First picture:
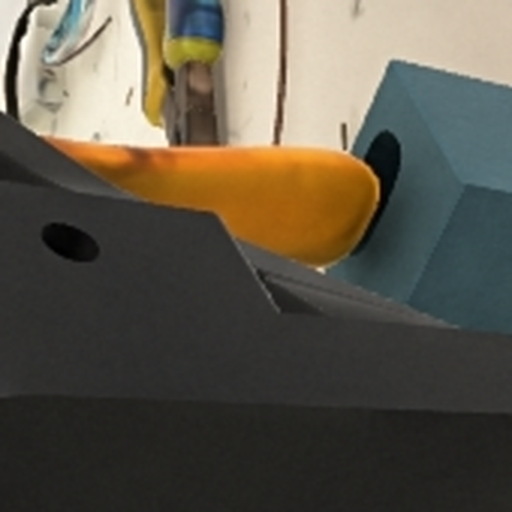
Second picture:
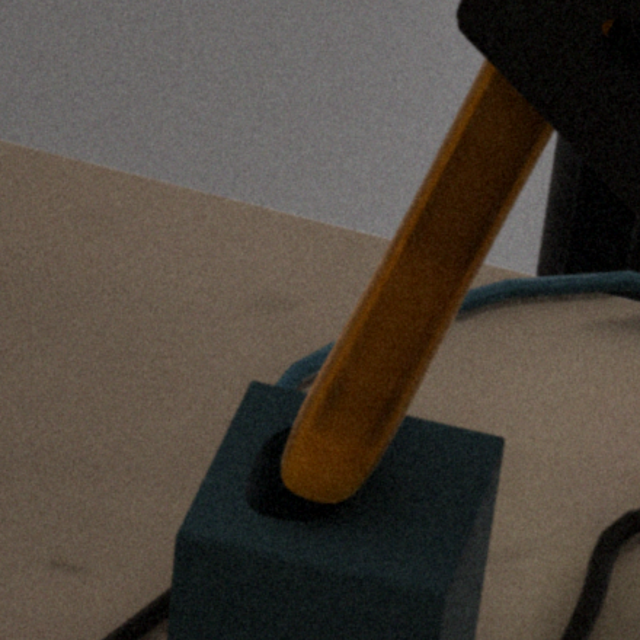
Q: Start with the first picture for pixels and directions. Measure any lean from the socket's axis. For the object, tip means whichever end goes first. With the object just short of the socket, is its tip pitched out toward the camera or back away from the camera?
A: Back away from the camera

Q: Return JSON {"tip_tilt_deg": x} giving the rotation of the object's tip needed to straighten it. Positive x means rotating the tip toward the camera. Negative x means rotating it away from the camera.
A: {"tip_tilt_deg": 17.8}

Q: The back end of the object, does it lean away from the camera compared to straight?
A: No

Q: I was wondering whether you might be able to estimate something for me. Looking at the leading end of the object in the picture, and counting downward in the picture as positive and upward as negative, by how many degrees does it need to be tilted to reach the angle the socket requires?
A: +4.2°

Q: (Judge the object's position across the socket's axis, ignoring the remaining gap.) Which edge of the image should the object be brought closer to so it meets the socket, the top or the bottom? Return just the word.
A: top
